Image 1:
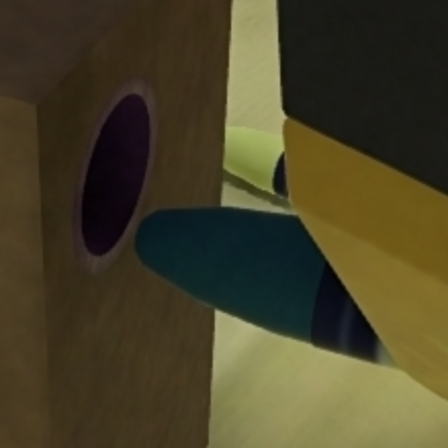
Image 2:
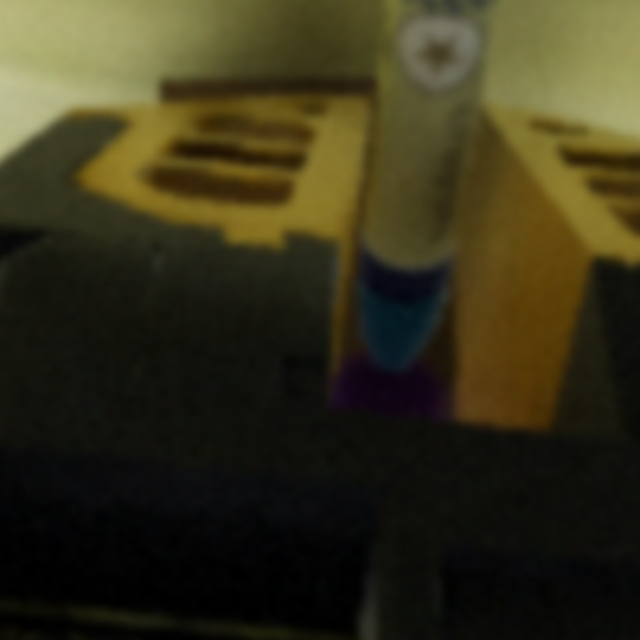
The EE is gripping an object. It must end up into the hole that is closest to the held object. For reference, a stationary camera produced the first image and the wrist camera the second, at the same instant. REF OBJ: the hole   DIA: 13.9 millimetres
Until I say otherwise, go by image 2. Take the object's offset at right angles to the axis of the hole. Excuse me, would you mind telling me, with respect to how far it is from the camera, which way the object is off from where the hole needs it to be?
Too far from the camera
